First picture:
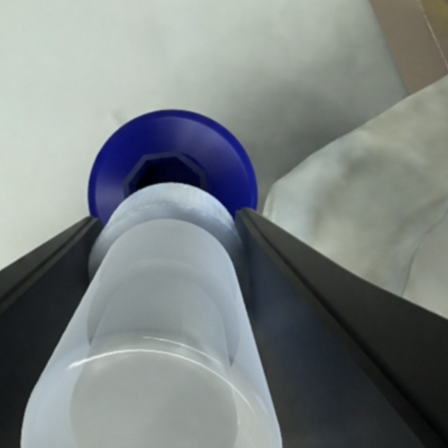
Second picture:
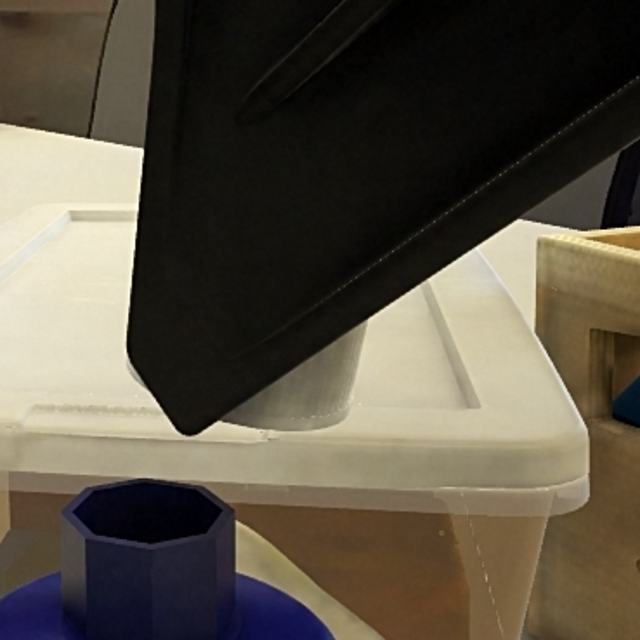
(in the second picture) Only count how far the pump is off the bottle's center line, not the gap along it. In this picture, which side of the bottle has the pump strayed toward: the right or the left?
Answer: It has strayed toward the right.

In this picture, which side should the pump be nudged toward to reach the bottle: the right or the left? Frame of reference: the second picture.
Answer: It should be nudged toward the left.

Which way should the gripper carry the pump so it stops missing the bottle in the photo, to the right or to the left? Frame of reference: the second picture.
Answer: It should carry it to the left.

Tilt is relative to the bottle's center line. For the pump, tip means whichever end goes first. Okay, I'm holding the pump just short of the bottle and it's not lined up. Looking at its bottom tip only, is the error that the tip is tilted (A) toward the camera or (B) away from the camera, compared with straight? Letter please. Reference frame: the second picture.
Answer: B

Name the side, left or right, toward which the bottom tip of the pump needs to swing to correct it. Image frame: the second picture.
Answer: right

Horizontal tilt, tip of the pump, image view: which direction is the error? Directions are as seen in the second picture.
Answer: Left

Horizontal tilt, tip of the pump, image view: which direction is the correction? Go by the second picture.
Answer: Right

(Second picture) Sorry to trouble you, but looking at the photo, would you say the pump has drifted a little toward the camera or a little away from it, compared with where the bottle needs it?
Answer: toward

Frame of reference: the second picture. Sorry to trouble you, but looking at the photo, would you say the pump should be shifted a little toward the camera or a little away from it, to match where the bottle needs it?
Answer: away

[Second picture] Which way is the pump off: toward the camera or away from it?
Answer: Toward the camera, 2.4 mm.
